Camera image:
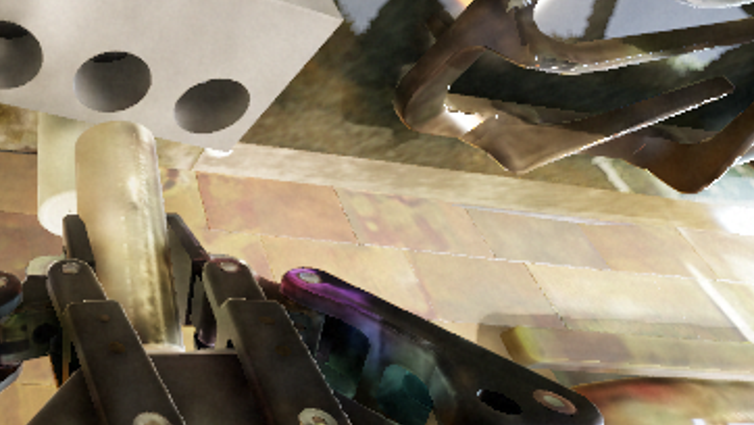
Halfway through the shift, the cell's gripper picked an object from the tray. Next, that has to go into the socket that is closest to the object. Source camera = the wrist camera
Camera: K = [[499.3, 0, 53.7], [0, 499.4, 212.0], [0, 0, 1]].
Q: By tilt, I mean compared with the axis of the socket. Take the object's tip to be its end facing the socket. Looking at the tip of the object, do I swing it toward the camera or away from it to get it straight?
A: Away

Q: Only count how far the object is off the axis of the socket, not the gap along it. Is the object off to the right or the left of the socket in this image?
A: The left

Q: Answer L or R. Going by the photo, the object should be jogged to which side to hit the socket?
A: R

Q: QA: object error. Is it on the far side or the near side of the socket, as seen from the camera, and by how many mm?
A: Far side, 2 mm

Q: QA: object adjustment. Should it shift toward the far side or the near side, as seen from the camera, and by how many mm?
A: Near side, 2 mm

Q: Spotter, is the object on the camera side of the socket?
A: No
